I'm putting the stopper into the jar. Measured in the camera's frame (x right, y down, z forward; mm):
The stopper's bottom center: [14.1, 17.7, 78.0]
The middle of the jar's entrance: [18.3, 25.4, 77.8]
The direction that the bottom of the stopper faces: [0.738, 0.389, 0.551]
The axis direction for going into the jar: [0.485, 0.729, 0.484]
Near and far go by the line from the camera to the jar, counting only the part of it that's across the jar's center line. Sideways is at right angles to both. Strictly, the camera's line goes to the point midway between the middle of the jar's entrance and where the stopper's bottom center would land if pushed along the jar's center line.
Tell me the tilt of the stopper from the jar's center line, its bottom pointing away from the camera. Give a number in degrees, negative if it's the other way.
9
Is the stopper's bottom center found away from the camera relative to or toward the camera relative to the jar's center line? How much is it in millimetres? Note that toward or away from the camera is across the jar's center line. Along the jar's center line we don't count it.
4 mm away
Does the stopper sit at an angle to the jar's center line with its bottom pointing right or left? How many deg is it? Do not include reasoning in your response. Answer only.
23° right
